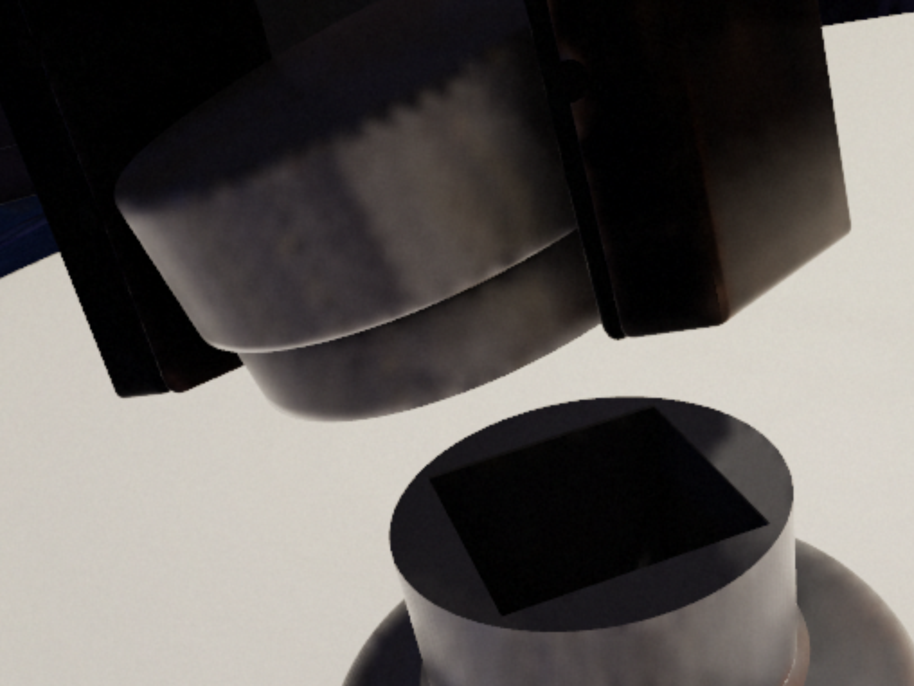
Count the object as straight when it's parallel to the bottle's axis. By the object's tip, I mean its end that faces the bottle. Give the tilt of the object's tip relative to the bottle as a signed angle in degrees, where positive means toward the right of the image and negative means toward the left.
+14°

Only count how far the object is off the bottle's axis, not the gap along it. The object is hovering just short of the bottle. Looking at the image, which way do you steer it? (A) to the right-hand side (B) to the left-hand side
A

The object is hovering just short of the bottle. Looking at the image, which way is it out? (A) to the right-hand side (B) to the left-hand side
B

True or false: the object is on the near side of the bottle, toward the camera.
False

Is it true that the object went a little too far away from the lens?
Yes

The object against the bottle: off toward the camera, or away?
away
